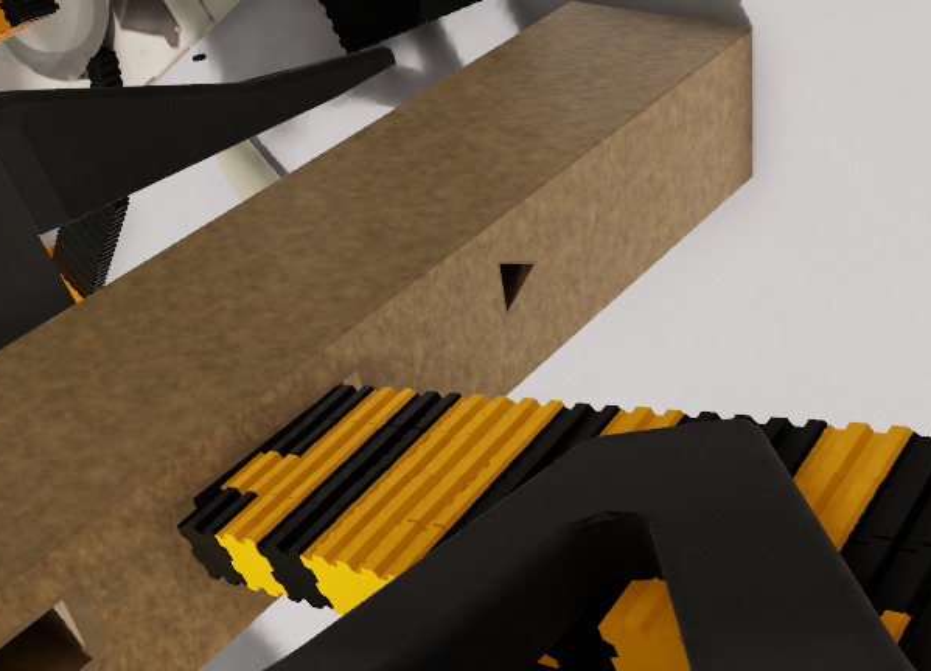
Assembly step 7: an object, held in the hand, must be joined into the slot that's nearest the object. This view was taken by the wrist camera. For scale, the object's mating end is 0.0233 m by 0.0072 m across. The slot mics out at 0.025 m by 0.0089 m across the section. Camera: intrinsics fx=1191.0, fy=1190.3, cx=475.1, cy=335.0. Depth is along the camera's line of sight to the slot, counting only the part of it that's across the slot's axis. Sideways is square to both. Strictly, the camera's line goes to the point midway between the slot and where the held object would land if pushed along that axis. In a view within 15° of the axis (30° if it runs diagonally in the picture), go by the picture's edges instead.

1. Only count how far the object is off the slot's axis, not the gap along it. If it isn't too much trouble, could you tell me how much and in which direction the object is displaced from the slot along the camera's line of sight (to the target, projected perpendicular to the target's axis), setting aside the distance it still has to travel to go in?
9 mm toward the camera
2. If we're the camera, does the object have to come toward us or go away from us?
away from us
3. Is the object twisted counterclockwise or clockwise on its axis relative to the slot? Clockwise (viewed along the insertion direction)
counterclockwise
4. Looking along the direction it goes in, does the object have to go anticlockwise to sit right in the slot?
No
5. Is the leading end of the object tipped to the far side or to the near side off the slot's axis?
far side
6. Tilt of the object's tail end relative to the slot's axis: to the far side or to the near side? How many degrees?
12° to the near side
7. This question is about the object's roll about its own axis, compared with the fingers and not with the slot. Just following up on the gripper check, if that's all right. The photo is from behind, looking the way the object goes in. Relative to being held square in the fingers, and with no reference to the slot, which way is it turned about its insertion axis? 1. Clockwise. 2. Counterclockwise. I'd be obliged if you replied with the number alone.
2
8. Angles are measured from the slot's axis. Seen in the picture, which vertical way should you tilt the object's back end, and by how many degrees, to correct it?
Down, 11°
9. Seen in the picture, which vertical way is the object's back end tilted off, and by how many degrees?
Up, 11°
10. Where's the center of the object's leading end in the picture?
(272, 477)
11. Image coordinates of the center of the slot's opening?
(288, 461)
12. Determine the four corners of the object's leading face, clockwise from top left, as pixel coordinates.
(174, 524), (332, 385), (358, 436), (206, 577)
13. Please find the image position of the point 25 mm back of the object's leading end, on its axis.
(443, 507)
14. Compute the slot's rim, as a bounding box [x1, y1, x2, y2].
[192, 369, 372, 558]
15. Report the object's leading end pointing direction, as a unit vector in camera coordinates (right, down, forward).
[-0.72, -0.02, 0.69]
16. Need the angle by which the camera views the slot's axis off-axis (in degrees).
49
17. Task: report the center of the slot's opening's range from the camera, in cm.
13.6 cm
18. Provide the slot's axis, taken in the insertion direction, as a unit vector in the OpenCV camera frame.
[-0.76, -0.28, 0.58]
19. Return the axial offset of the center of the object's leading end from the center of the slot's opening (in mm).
7
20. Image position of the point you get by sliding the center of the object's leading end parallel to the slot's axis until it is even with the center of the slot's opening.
(230, 455)
